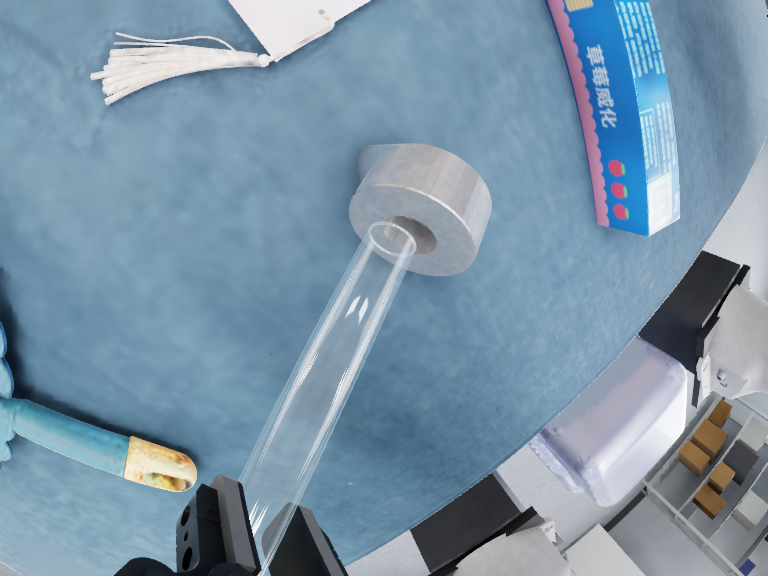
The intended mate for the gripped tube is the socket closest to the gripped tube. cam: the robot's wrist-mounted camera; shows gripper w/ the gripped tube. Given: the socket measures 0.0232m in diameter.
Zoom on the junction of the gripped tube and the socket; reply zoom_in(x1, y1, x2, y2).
zoom_in(300, 170, 560, 430)
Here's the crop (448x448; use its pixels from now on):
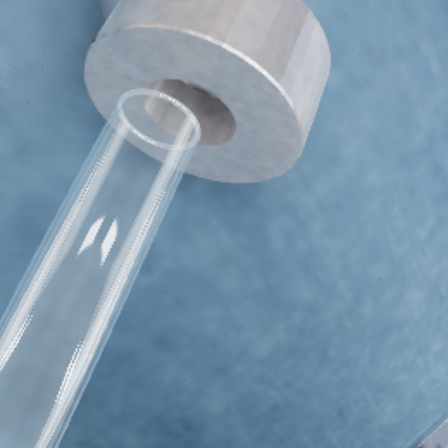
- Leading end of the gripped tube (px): x=159, y=118
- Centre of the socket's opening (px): x=188, y=113
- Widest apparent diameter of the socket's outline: 101 px
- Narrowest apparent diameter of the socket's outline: 55 px
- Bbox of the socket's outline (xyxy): [142, 78, 236, 145]
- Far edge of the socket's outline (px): x=176, y=136
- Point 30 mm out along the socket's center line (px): x=135, y=222
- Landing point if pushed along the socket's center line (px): x=167, y=102

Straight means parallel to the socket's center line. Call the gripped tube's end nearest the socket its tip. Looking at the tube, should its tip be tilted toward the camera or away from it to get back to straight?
toward

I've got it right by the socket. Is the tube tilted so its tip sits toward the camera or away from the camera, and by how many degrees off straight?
Tip away from the camera, 2°

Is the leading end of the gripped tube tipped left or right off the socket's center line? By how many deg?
Left, 1 degree

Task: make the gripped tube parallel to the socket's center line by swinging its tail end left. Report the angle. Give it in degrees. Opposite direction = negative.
1
